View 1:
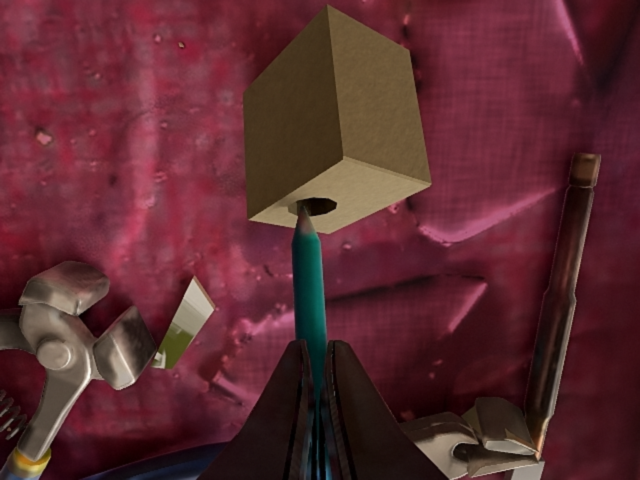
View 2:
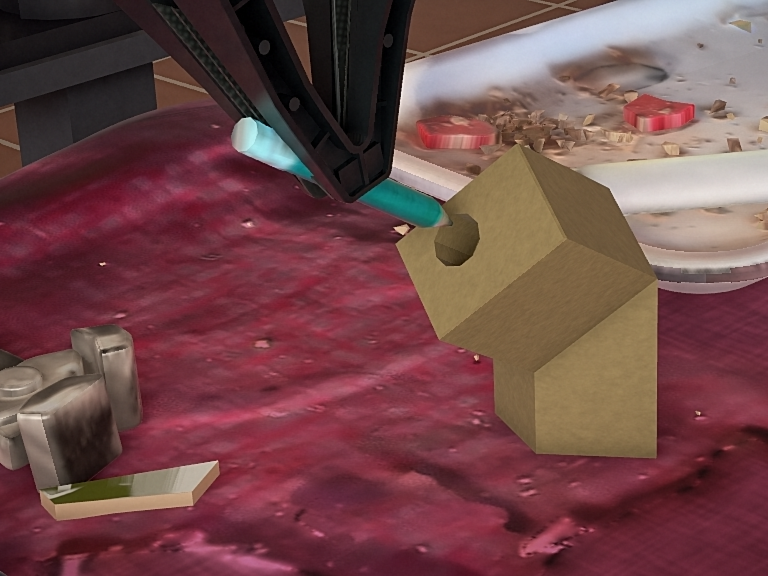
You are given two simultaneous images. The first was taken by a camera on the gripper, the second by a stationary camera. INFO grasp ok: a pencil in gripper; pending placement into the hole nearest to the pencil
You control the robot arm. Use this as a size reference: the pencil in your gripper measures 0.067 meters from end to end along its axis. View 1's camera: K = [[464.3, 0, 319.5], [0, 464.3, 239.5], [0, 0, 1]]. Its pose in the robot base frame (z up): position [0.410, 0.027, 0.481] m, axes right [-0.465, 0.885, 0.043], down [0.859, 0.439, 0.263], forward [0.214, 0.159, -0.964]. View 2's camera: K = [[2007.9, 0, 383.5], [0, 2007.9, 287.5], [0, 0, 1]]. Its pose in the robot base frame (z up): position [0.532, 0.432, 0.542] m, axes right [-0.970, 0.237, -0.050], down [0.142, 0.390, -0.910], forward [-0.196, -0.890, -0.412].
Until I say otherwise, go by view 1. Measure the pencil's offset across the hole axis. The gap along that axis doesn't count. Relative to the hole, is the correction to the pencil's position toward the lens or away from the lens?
Away from the lens
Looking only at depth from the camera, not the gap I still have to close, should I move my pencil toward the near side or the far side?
Toward the far side.
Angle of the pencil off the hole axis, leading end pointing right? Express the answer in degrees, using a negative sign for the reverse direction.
1
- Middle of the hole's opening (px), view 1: [312, 207]
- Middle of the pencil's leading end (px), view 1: [302, 206]
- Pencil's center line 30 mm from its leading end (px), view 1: [309, 334]
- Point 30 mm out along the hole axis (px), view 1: [322, 331]
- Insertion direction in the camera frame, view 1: [-0.08, -0.95, 0.30]
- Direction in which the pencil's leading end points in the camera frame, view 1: [-0.06, -0.95, 0.31]
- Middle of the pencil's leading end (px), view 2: [451, 223]
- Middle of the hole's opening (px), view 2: [456, 239]
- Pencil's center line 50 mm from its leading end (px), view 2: [301, 159]
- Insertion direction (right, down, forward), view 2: [0.61, 0.22, 0.76]
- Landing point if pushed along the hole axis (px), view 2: [453, 224]
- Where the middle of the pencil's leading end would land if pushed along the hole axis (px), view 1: [302, 203]
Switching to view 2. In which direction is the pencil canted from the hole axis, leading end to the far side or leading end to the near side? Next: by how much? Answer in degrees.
Near side, 1°
